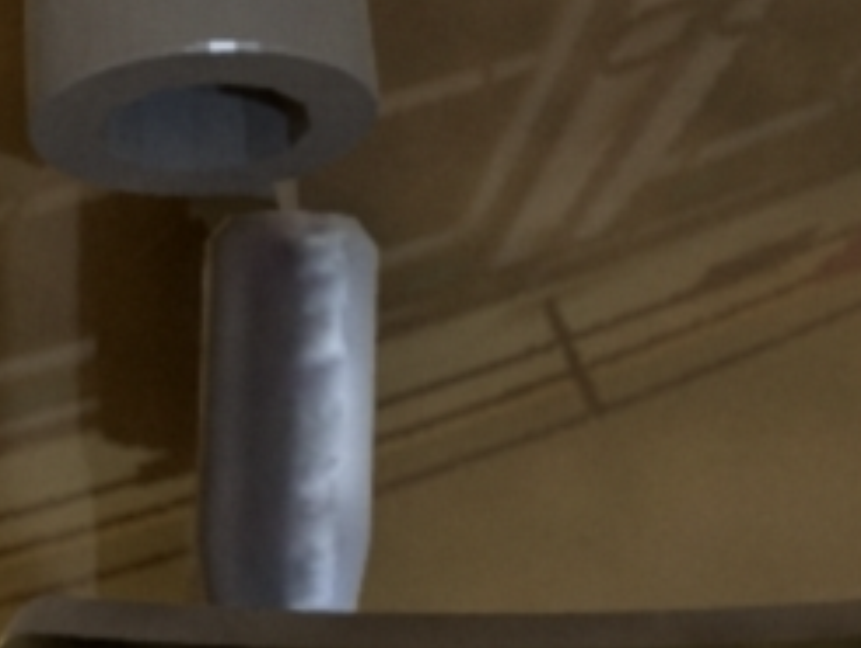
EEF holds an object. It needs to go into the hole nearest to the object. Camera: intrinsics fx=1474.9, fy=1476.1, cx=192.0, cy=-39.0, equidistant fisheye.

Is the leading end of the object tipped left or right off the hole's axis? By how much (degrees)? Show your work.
Leading end at [291, 219]
30 mm back along its center line: [285, 523]
If it were straight, that would be at [320, 519]
The difference has a component of 34.6 px left
At about 10.63 px/mm, that's 34.6 / 10.63 = 3.3 mm
Its rear end leans asin(3.3 / 30) = 6° that way, so its leading end points right
Final answer: right, 6°
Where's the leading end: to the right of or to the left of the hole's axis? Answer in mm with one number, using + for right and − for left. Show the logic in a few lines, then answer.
Leading end at [291, 219], hole at [204, 130]
Gap along the axis ≈ 8.7 mm
Pushed straight in, it lands at [283, 139]
Its miss has a component of 78.0 px right
Scale that way ≈ 10.01 px/mm
Offset = 78.0 / 10.01 = 7.8 mm
Final answer: 7.8
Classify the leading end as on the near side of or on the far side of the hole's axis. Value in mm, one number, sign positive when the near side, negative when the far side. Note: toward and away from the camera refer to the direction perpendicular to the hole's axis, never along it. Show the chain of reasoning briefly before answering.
Leading end at [291, 219], hole at [204, 130]
Gap along the axis ≈ 8.7 mm
Pushed straight in, it lands at [283, 139]
Its miss has a component of 16.1 px to the far side
Scale that way ≈ 4.02 px/mm
Offset = 16.1 / 4.02 = 4.0 mm
Final answer: -4.0
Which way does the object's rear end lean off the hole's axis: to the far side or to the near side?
far side
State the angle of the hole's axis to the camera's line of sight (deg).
66°
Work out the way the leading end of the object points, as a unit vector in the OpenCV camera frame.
[0.03, -0.95, 0.30]
